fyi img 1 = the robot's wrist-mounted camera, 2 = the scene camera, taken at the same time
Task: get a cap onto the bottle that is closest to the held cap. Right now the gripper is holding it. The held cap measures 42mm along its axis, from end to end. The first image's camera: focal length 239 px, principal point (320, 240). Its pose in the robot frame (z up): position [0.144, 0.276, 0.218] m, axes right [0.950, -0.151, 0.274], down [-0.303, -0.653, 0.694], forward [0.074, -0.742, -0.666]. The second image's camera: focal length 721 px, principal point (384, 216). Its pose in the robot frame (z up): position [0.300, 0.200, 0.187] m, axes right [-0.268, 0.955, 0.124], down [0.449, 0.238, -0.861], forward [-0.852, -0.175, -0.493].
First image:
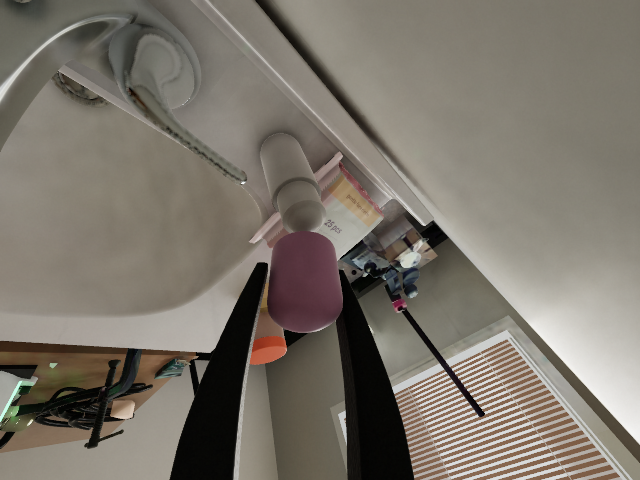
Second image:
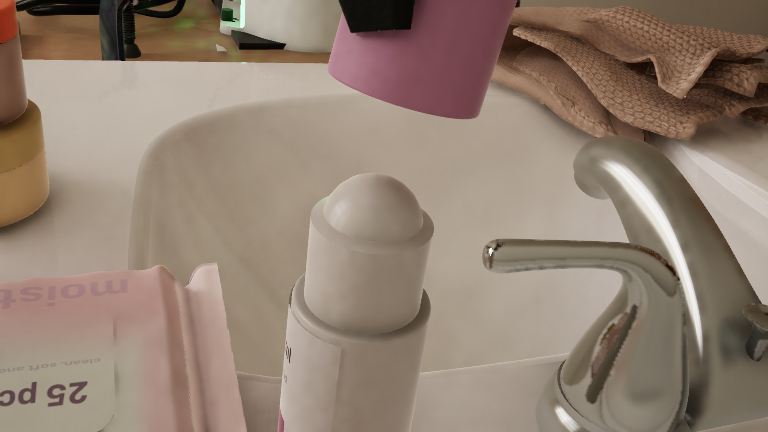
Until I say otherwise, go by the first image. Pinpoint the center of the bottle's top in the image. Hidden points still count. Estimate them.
(308, 230)
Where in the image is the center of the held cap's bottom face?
(304, 255)
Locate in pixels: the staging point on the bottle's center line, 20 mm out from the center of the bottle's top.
(317, 252)
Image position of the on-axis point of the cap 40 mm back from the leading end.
(305, 317)
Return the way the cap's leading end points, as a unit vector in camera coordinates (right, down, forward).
[-0.07, -0.66, 0.75]
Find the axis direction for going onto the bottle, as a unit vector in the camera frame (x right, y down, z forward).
[-0.27, -0.69, 0.67]
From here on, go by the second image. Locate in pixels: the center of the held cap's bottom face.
(403, 91)
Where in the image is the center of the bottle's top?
(378, 179)
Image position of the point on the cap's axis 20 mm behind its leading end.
(429, 5)
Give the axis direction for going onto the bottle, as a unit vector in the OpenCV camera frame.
[-0.12, 0.86, 0.49]
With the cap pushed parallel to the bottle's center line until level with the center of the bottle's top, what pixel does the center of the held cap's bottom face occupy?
(392, 167)
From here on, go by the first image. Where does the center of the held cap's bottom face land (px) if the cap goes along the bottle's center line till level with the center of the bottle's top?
(296, 232)
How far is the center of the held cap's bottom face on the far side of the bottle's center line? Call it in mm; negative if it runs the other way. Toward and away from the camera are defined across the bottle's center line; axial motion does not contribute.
-1.5
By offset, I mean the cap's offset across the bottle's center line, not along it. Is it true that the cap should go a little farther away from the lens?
Yes
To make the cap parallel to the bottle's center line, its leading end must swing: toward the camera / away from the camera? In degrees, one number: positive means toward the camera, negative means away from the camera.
7.1
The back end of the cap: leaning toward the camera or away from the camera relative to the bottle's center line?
toward
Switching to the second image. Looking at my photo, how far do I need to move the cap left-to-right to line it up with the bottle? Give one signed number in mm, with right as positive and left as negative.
-2.9 mm
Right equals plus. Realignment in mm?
-2.9 mm
